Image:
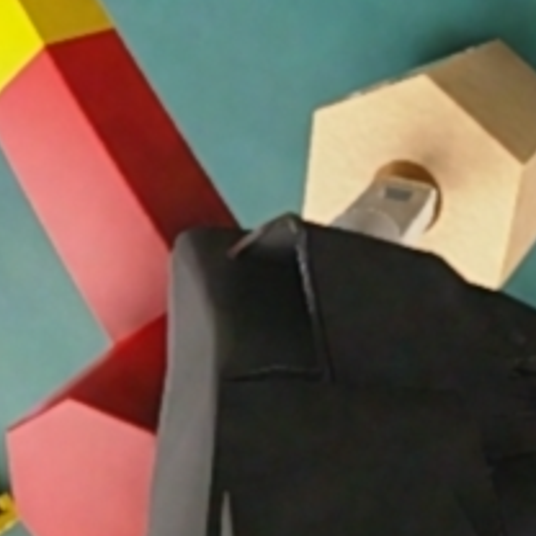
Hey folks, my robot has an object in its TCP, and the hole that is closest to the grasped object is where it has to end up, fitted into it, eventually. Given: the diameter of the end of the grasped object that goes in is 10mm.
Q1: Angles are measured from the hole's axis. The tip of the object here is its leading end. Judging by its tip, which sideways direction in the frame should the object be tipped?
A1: Right
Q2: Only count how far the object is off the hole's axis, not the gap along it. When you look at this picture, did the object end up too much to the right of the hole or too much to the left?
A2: right
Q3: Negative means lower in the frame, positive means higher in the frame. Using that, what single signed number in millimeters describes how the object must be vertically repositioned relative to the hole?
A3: -2.2 mm
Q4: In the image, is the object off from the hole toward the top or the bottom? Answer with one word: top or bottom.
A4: top
